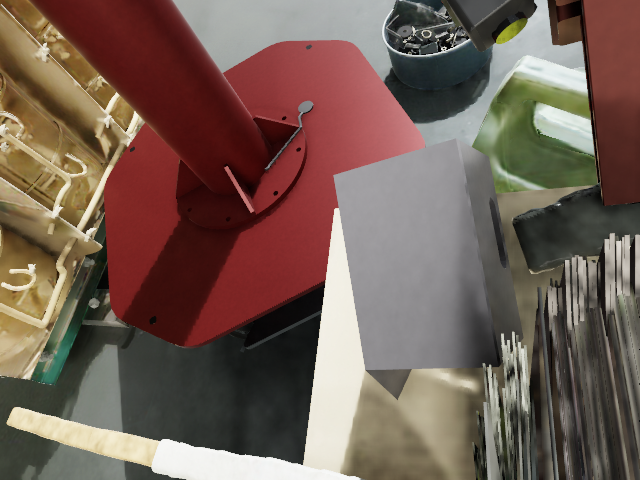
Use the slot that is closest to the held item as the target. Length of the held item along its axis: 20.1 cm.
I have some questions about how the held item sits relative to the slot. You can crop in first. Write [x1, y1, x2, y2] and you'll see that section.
[380, 90, 640, 350]
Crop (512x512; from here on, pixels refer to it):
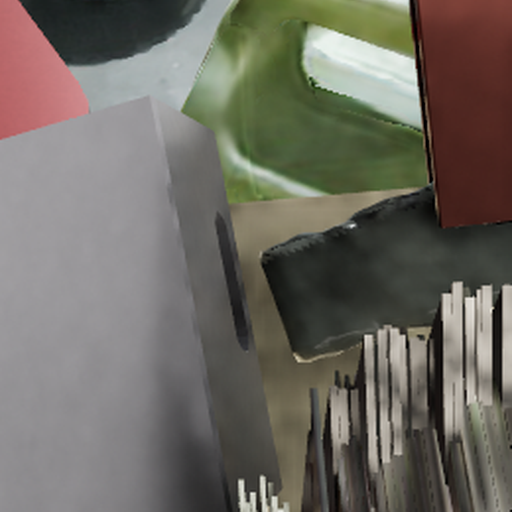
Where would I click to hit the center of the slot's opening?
(232, 281)
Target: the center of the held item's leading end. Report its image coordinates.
(275, 308)
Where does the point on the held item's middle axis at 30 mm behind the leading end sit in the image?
(461, 248)
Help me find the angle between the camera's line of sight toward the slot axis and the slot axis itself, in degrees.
78°
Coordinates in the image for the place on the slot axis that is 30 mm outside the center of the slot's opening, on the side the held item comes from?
(438, 244)
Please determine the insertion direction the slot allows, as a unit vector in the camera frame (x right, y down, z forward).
[-0.82, 0.17, 0.54]
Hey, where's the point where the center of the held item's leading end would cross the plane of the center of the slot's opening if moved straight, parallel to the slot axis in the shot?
(257, 311)
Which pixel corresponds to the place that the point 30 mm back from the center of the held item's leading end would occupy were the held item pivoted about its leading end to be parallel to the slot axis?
(471, 277)
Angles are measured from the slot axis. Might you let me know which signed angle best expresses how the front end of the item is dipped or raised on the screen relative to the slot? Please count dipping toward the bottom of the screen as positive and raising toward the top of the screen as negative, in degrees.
+9°
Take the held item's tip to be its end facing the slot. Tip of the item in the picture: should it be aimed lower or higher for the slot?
higher
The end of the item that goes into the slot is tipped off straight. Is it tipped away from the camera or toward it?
toward
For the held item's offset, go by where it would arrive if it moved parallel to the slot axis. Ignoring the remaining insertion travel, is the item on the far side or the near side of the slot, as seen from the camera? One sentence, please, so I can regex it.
It is on the far side.
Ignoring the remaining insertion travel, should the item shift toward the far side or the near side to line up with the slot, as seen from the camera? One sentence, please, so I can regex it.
It should shift toward the near side.
